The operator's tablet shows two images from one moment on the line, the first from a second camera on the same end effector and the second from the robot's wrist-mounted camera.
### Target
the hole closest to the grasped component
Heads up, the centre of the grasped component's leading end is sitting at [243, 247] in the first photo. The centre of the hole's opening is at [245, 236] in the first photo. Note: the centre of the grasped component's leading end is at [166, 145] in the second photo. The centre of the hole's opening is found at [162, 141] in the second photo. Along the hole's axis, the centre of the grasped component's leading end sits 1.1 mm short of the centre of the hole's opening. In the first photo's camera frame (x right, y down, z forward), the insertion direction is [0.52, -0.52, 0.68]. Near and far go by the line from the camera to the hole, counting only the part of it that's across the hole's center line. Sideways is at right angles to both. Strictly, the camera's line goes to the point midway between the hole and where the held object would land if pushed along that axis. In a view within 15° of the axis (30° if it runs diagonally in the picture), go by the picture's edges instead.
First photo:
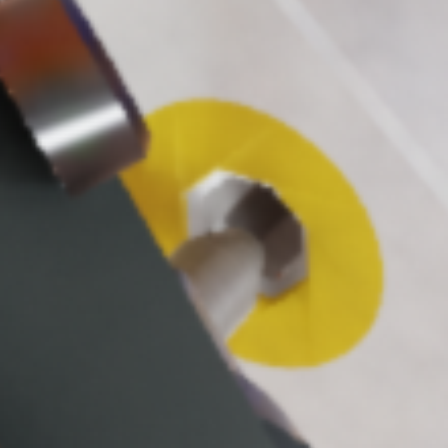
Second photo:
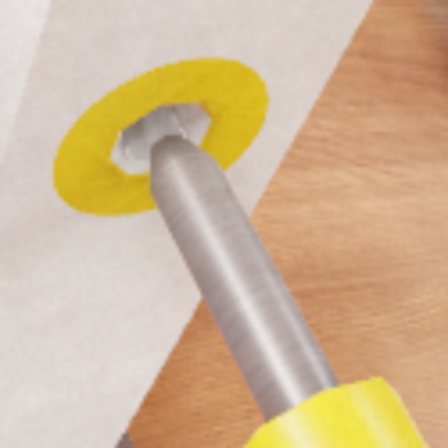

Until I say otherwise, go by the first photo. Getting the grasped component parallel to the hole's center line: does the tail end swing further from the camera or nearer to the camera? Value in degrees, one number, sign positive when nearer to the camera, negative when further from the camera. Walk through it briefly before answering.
If it were straight, the grasped component would be seen about 46° from end-on
It's seen about 44° from end-on
Its tail end leans 46 - 44 = 2° nearer to the camera, so its leading end points further from the camera
Answer: -2
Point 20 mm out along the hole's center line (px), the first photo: [114, 369]
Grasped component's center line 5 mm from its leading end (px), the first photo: [214, 279]
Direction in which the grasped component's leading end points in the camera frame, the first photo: [0.49, -0.52, 0.70]
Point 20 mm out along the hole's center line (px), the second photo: [242, 285]
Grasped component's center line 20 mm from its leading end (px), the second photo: [243, 290]
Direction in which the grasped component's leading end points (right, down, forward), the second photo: [-0.40, -0.77, 0.50]
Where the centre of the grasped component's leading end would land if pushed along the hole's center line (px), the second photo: [162, 138]
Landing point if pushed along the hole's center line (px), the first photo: [249, 241]
